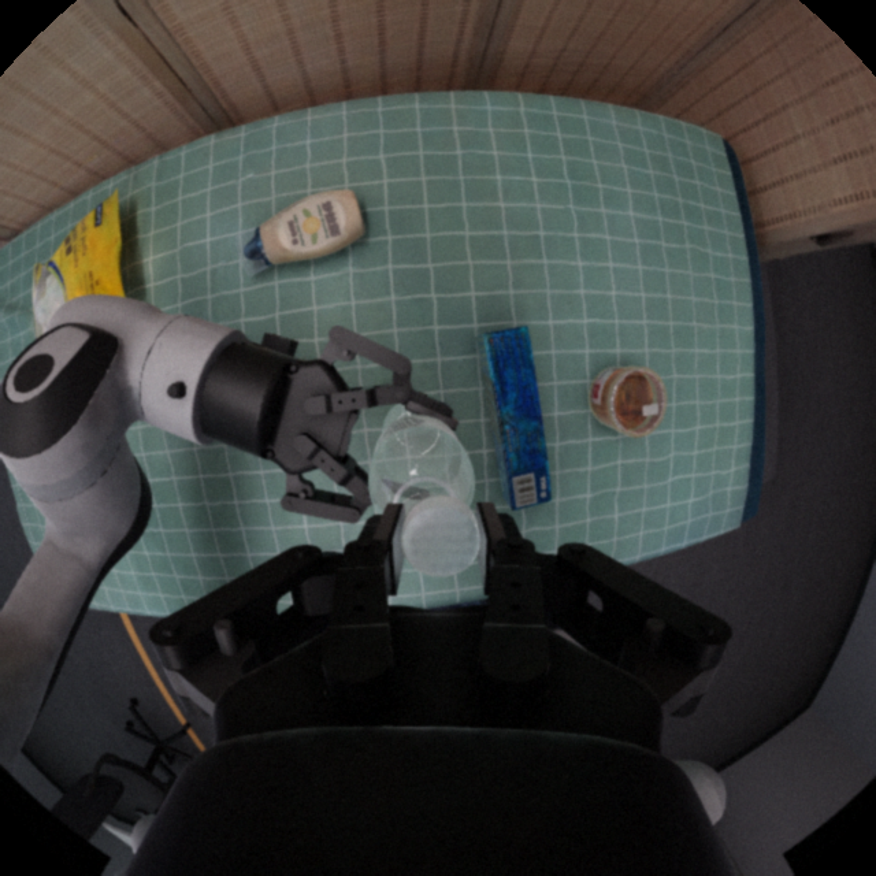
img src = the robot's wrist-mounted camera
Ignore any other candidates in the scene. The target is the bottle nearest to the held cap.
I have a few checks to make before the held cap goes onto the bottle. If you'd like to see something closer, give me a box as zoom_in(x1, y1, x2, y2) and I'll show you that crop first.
zoom_in(370, 430, 510, 570)
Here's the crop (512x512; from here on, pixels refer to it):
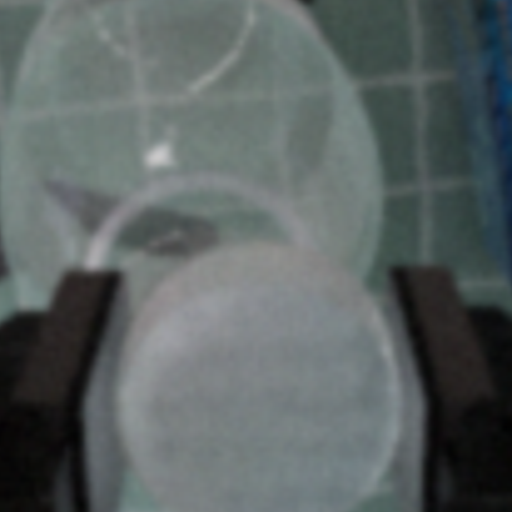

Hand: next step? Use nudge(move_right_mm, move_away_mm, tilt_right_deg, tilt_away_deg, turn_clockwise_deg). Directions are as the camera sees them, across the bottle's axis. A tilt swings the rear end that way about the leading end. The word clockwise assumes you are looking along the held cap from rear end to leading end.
nudge(-4.8, -0.4, 5, 1, 0)

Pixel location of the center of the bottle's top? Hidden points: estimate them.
(208, 330)

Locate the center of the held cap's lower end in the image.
(257, 365)

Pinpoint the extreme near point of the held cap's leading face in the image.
(237, 238)

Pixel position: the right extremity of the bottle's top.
(317, 312)

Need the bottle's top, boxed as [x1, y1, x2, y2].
[98, 226, 317, 427]

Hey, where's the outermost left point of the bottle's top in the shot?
(100, 347)

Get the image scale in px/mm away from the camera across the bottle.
7.7

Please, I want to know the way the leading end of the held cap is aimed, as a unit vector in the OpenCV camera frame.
[0.00, -0.19, 0.98]

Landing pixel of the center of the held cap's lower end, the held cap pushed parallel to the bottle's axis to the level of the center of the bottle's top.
(249, 326)

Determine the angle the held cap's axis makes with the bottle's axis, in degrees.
5°
